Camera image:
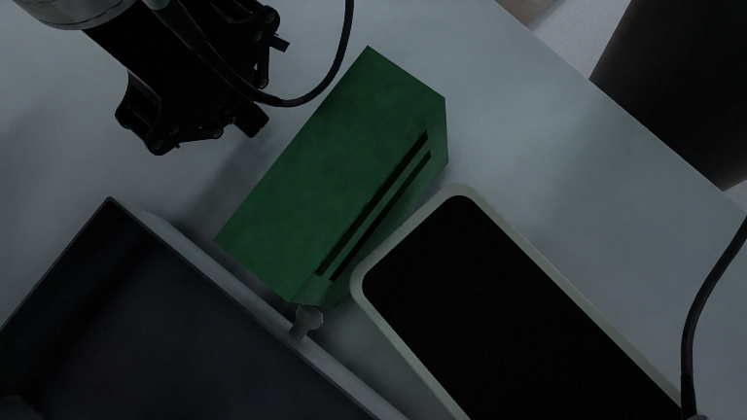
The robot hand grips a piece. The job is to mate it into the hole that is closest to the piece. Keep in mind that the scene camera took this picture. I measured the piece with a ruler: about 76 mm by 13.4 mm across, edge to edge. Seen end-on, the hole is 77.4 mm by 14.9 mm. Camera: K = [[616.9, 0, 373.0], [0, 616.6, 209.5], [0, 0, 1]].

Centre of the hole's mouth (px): (381, 216)
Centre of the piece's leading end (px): (400, 229)
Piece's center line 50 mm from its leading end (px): (473, 308)
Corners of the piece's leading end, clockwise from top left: (348, 272), (448, 180), (451, 188), (354, 276)
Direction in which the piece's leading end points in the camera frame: [-0.64, -0.70, 0.32]
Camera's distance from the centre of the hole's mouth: 29.5 cm
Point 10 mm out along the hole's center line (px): (397, 228)
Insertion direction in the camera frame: [-0.78, -0.59, 0.22]
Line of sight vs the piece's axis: 75°
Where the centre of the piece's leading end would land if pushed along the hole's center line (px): (382, 215)
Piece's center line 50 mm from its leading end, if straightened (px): (487, 294)
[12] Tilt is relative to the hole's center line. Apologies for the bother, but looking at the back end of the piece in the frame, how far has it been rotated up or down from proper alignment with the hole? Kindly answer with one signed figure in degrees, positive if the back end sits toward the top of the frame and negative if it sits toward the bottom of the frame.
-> -10°
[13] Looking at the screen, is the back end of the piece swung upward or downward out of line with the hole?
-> downward
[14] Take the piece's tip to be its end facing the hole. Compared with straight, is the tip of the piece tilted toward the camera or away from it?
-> The tip is tilted 6° away from the camera.
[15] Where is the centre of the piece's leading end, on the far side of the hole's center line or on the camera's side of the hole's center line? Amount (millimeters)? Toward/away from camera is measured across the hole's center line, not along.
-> Can't tell exactly from this view: somewhere between 7 mm to the camera's side and 4 mm to the far side. I'd look again from closer, or from another side.
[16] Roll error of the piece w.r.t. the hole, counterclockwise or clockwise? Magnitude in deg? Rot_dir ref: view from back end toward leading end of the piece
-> 0°
